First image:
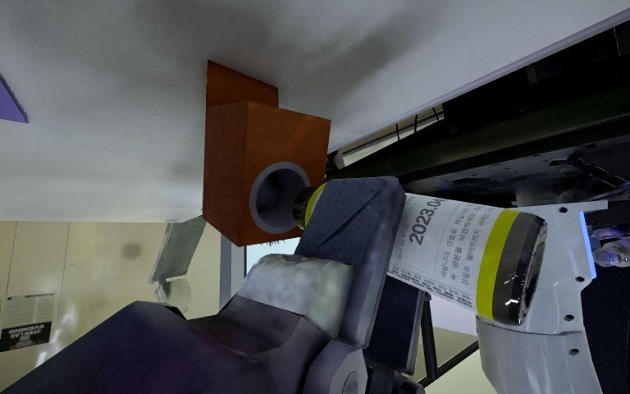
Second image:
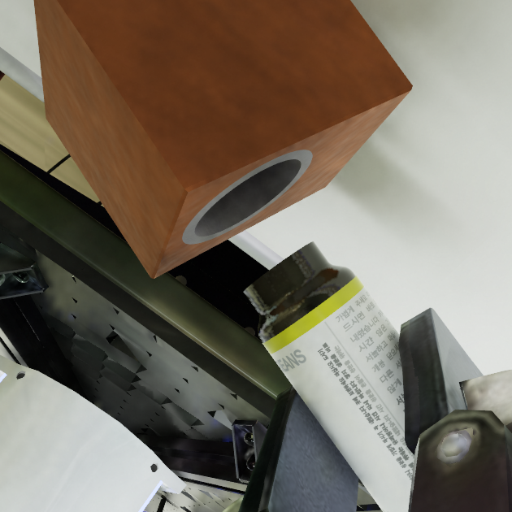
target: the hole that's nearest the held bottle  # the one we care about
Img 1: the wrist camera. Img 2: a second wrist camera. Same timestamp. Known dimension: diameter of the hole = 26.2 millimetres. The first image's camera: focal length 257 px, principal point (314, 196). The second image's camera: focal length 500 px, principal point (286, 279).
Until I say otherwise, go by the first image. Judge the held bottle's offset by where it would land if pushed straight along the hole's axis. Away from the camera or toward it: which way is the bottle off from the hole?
away
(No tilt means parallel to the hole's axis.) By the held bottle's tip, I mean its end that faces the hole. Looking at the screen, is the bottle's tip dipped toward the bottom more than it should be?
Yes
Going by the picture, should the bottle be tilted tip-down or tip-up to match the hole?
tip-up
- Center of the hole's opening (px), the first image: (283, 198)
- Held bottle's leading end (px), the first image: (311, 208)
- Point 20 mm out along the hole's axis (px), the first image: (312, 209)
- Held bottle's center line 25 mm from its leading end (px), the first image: (360, 222)
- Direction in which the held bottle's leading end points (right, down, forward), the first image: [-0.66, -0.16, 0.73]
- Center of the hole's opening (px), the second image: (248, 199)
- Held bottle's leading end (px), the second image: (278, 266)
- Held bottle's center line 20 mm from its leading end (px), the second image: (334, 344)
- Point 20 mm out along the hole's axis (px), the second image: (303, 279)
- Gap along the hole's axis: 14.7 mm
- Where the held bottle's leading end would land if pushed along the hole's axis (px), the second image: (239, 209)
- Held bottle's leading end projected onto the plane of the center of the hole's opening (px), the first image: (290, 200)
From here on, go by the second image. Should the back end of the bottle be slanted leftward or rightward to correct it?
It should be slanted leftward.
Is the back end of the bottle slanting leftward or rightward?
It slants rightward.
